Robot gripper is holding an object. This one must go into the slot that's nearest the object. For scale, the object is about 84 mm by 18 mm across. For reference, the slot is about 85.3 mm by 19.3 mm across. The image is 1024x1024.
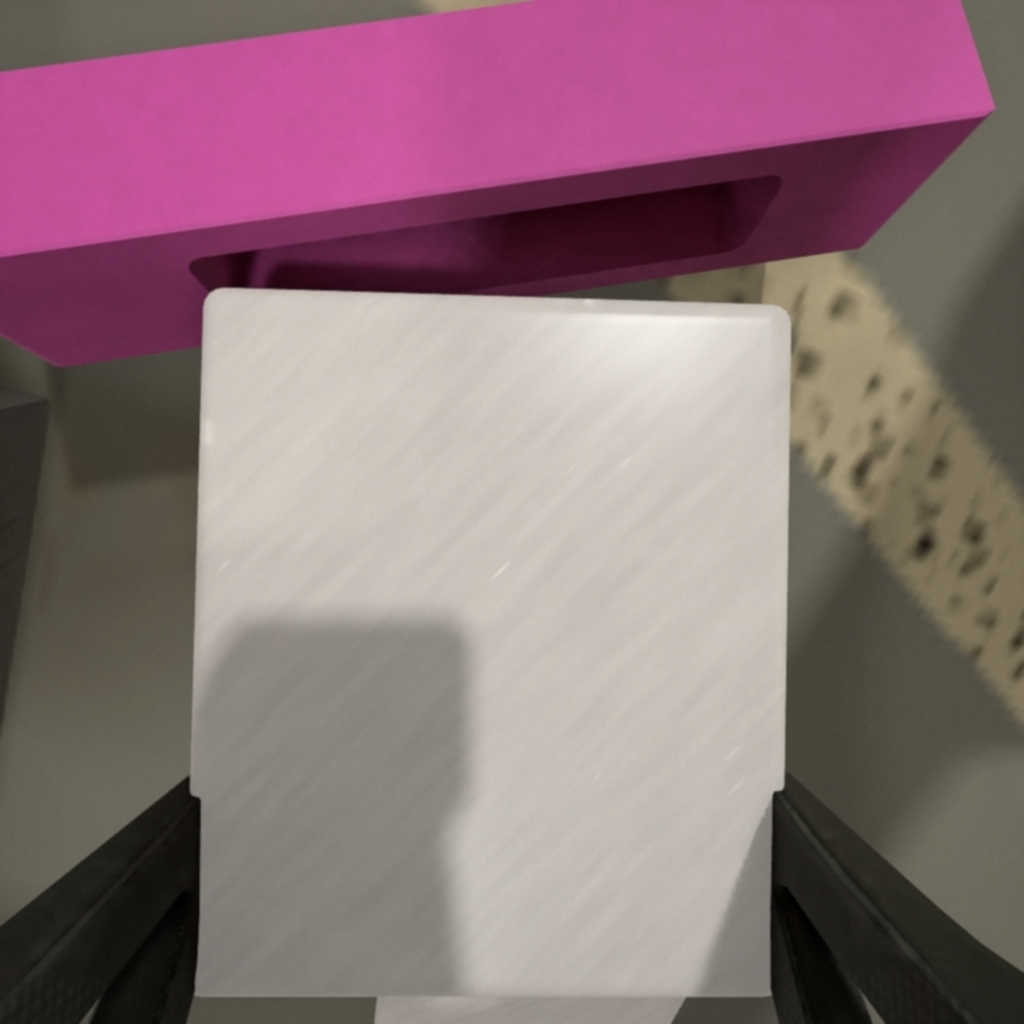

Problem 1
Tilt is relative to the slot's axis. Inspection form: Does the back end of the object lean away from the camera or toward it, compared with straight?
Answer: The back end leans 8° away from the camera.
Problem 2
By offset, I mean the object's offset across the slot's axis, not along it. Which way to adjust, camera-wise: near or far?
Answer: Near.
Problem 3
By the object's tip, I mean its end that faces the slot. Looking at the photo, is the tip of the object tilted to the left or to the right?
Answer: To the right.
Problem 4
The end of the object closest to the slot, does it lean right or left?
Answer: It leans right.
